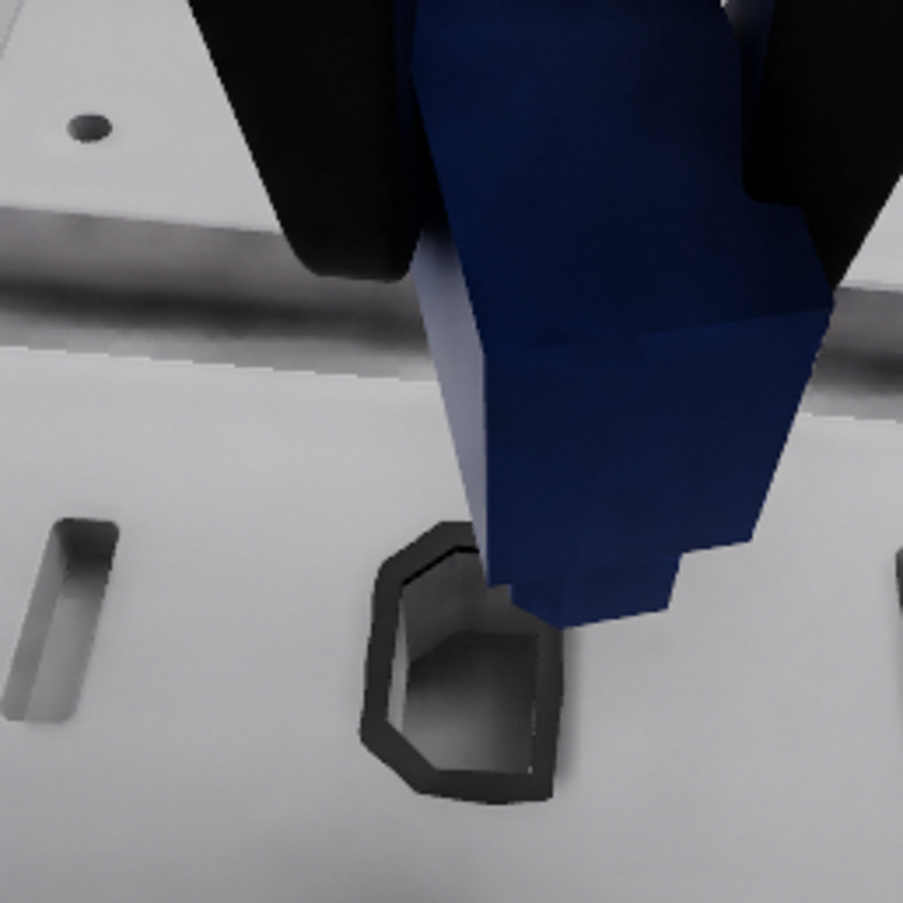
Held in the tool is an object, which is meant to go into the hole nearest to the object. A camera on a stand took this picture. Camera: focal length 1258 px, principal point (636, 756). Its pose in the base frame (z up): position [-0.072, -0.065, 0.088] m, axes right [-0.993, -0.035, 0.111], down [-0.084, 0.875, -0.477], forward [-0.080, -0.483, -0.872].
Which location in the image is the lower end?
(559, 492)
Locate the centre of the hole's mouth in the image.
(465, 652)
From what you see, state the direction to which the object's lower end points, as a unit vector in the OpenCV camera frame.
[-0.10, 0.36, 0.93]
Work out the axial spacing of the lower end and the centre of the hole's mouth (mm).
19.9
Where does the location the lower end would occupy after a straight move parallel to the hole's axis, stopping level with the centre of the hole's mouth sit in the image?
(543, 682)
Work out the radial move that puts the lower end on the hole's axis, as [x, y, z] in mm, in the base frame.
[5.5, -1.9, 0.0]
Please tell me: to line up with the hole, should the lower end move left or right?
Left
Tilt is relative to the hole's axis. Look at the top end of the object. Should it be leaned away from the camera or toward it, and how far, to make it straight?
Away from the camera, 8 degrees
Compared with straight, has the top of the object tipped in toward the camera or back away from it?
It has tipped 8 degrees in toward the camera.
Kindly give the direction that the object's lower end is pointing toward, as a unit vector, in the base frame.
[0.00, -0.13, -0.99]
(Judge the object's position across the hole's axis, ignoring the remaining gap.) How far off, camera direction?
2.2 mm too close to the camera.
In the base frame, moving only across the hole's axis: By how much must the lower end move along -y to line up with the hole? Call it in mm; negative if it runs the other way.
+1.9
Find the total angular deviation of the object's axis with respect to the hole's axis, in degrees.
8
